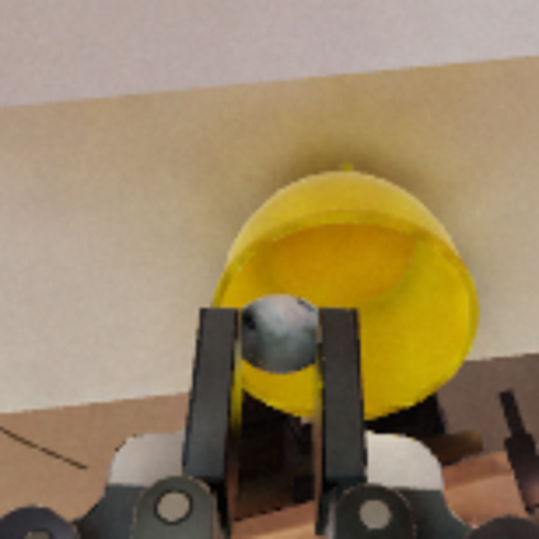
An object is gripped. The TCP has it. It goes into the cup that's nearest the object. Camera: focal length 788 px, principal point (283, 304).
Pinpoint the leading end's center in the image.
(280, 323)
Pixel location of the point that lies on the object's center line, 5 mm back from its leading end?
(280, 341)
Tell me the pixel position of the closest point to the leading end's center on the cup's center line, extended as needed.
(346, 366)
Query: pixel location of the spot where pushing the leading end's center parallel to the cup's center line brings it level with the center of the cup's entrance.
(281, 286)
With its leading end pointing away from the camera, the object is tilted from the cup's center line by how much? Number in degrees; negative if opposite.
-4
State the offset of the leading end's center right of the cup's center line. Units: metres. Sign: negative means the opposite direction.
-0.013
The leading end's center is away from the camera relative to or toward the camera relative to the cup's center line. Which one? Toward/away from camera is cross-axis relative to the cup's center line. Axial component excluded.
Toward
